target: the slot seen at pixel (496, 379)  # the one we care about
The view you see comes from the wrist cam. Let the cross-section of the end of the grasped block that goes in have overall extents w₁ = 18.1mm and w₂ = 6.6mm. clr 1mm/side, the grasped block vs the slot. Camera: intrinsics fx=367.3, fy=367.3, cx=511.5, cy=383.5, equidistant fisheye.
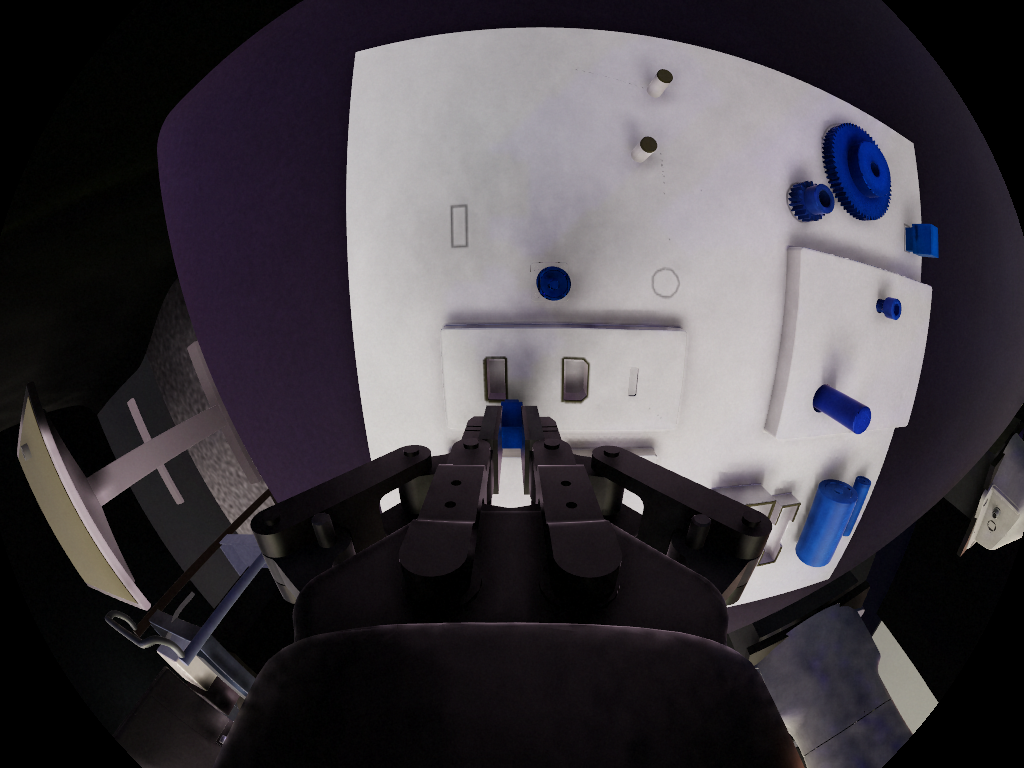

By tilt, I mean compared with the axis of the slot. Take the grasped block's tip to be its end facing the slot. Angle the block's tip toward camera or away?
toward
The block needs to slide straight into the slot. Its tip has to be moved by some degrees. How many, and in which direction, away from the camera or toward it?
5 degrees, toward the camera.
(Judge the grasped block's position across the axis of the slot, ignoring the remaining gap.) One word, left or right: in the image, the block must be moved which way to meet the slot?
left
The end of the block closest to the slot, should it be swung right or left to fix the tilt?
It should be swung right.
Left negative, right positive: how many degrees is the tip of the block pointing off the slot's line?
-3°
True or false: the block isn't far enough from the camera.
False
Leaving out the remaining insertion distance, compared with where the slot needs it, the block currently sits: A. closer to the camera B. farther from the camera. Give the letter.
B
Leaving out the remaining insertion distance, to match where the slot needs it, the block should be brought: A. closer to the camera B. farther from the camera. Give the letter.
A
